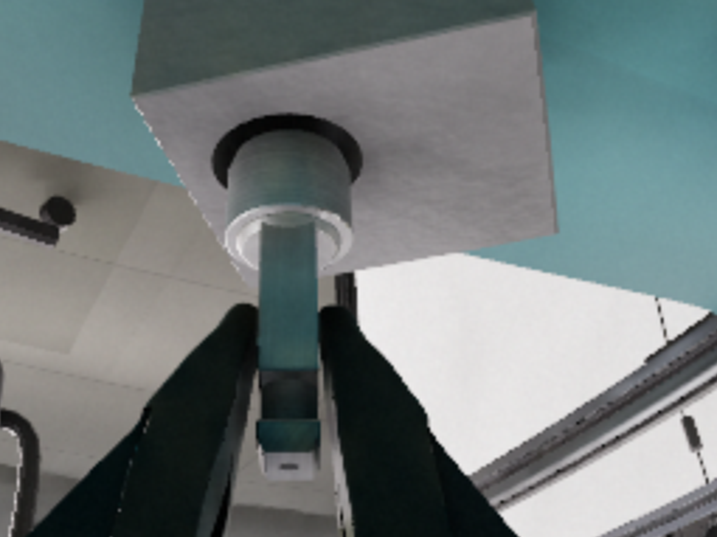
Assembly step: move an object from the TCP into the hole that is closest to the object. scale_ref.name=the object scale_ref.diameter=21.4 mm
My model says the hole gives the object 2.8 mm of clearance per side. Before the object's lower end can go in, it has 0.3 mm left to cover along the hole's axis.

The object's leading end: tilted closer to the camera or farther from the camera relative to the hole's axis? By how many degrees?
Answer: closer, 1°
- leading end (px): (288, 164)
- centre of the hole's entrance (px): (287, 164)
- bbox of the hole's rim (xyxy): [212, 113, 362, 208]
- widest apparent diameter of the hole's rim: 151 px
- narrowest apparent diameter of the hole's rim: 95 px
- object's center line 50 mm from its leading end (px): (289, 429)
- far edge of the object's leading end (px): (289, 197)
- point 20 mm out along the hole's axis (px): (288, 258)
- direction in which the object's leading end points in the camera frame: [-0.01, -0.76, 0.65]
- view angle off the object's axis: 52°
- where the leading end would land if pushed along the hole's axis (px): (288, 162)
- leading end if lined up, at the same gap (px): (287, 165)
